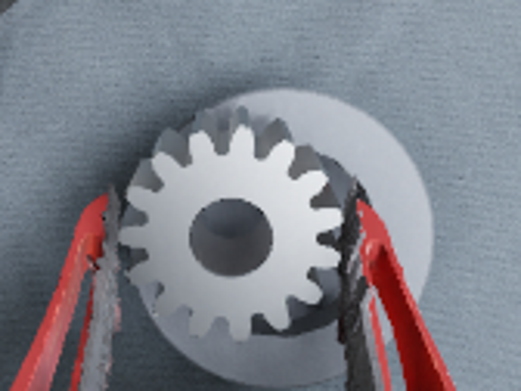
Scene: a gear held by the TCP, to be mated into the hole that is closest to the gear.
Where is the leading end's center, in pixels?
x=230, y=203

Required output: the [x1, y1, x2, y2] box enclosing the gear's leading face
[131, 106, 328, 296]

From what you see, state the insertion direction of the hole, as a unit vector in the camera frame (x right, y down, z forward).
[0.02, 0.08, 1.00]

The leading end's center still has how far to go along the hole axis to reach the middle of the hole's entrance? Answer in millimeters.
Hard to tell from nearly end-on: probably 0 to 19 mm. A side view would help.

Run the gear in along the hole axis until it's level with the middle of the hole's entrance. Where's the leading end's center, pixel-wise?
x=230, y=200

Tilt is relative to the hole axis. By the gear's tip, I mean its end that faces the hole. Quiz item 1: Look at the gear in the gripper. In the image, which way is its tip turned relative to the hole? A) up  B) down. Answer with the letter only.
A

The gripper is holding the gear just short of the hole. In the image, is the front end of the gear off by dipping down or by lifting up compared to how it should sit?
up

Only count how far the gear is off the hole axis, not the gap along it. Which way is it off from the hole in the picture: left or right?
Left

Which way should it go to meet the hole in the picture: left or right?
Right

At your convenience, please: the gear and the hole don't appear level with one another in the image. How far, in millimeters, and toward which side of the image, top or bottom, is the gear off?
Toward the top, 9.6 mm

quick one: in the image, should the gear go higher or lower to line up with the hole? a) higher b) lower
b
